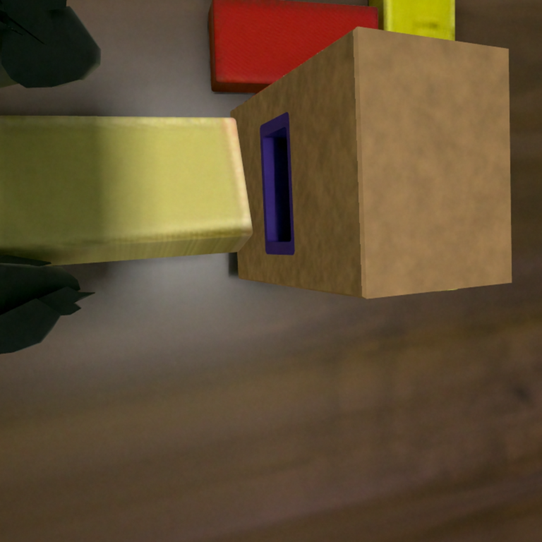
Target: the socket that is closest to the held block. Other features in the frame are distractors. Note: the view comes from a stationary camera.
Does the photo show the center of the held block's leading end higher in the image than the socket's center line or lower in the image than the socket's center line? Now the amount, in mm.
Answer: 0 mm
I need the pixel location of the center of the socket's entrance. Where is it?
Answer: (276, 187)
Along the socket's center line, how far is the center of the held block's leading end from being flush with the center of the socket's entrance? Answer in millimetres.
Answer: 16 mm
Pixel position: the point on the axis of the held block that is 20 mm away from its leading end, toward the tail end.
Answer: (154, 189)
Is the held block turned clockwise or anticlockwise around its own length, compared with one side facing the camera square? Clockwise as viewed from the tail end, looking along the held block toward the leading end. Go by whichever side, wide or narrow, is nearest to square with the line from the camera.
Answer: anticlockwise
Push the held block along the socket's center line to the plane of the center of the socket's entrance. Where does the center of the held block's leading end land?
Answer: (297, 186)
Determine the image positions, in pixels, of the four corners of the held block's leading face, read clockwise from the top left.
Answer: (236, 115), (254, 234), (239, 252), (224, 144)
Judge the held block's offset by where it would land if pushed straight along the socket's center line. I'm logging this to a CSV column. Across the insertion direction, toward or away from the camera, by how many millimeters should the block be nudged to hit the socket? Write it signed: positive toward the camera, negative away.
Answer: -12
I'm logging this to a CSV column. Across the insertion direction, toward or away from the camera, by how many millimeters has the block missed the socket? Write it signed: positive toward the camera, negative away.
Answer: 12
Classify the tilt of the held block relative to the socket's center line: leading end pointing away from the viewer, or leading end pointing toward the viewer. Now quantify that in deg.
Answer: 6 degrees toward
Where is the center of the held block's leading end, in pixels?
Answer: (238, 186)
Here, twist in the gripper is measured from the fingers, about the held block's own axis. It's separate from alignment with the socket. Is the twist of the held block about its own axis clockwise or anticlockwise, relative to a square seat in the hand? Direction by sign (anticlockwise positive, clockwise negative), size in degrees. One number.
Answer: 20
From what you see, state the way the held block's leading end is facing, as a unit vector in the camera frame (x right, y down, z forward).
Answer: [0.95, -0.08, 0.31]
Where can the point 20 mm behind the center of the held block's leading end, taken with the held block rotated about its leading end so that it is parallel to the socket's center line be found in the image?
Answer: (156, 186)
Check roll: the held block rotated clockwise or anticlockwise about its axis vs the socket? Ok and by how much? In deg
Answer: 17 degrees anticlockwise
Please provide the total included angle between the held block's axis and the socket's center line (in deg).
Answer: 7
